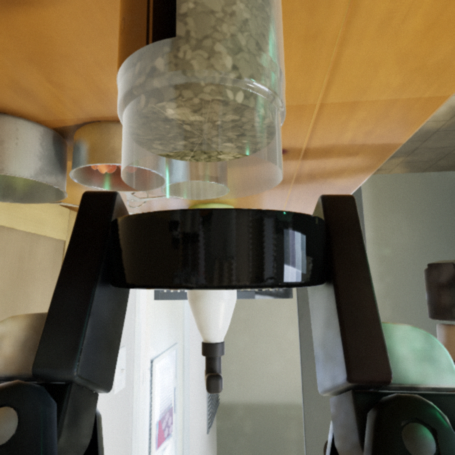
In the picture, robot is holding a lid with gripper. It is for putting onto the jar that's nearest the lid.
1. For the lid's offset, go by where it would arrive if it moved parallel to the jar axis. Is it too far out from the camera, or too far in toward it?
Too far in toward the camera, 8.2 mm.
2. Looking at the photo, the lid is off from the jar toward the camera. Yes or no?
Yes
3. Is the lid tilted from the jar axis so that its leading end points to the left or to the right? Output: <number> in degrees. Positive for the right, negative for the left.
0
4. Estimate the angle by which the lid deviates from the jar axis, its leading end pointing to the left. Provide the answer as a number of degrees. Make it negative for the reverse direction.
0
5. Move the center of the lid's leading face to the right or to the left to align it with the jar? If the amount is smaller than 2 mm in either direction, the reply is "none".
Left
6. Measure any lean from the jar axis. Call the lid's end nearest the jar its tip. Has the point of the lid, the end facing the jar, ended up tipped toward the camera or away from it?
Toward the camera
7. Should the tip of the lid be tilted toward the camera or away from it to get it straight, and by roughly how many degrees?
Away from the camera, 3°
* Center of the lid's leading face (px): [218, 225]
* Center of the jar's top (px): [203, 136]
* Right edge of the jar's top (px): [275, 136]
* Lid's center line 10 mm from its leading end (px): [219, 271]
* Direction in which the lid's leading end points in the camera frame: [-0.01, -0.99, 0.12]
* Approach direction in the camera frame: [-0.02, -0.99, 0.17]
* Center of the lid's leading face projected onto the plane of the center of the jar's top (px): [217, 121]
